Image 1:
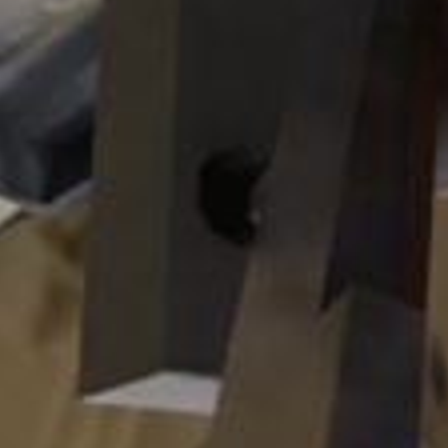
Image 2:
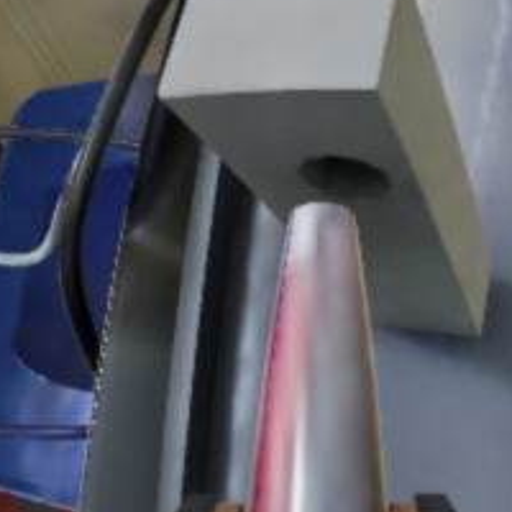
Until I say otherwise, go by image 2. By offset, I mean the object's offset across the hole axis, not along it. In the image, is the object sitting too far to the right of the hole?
No
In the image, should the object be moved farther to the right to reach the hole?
Yes
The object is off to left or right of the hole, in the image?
Left
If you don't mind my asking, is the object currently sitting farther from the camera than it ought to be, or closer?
closer
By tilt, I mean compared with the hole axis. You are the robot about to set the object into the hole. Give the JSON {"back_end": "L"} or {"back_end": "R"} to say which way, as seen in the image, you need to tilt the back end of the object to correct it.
{"back_end": "L"}
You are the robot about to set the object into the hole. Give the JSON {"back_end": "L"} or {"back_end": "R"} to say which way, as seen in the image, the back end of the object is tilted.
{"back_end": "R"}
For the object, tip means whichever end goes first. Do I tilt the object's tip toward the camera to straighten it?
Yes.
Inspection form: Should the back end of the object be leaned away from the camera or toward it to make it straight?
The back end should be leaned 3° away from the camera.
